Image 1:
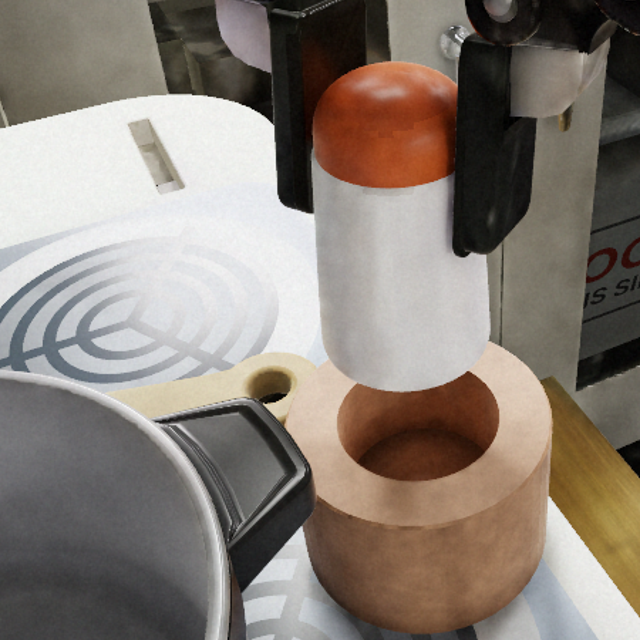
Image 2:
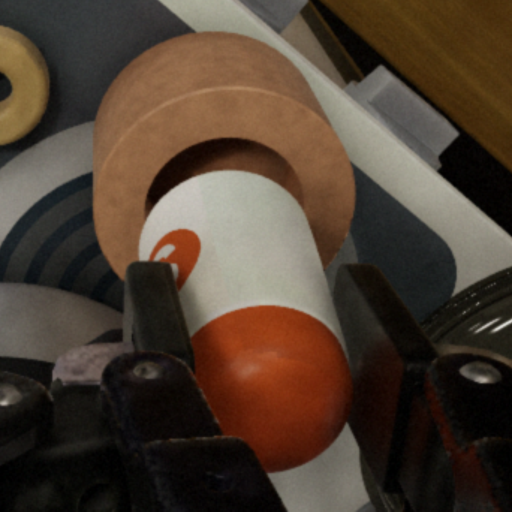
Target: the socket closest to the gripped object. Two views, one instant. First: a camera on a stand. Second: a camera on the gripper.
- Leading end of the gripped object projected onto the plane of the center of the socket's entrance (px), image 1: (412, 403)
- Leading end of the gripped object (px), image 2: (222, 243)
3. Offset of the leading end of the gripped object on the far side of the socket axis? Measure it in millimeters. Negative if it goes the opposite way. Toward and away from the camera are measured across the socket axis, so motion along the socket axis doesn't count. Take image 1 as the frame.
4
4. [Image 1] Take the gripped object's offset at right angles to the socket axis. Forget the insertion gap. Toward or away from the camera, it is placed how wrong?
Too far away from the camera
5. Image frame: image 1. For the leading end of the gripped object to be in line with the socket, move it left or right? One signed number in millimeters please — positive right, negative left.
1
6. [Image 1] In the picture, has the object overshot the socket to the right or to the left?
It has overshot to the left.
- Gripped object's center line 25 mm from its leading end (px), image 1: (400, 239)
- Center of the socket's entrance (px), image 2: (223, 210)
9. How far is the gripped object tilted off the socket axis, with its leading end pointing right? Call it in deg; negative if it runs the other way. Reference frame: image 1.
-1
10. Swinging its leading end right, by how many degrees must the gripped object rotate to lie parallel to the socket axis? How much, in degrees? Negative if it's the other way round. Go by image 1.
1
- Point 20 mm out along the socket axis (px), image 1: (412, 348)
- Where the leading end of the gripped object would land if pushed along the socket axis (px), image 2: (211, 199)
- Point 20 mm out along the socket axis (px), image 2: (235, 256)
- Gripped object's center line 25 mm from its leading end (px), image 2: (240, 310)
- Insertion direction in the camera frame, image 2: [0.02, -0.49, 0.87]
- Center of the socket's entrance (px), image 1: (418, 416)
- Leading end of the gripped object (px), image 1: (406, 337)
